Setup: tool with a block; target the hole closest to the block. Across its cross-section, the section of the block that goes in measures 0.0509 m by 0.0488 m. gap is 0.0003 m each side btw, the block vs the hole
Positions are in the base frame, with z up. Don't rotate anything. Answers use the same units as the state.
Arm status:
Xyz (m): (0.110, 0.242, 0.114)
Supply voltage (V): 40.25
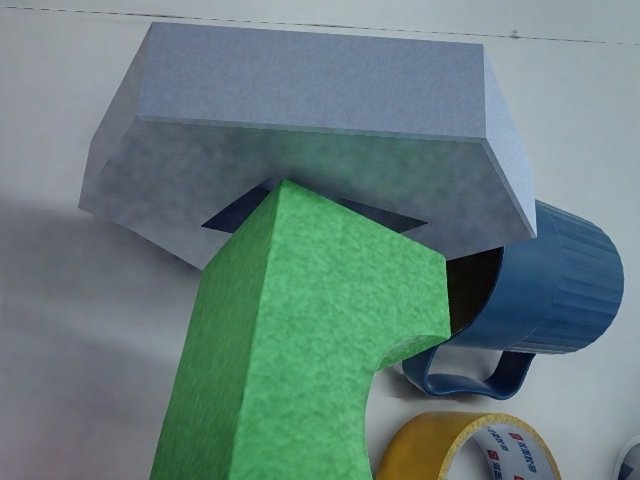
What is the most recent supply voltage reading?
40.25 V
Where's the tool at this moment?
(0.110, 0.242, 0.114)
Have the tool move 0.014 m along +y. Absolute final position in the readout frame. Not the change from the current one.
(0.110, 0.256, 0.114)
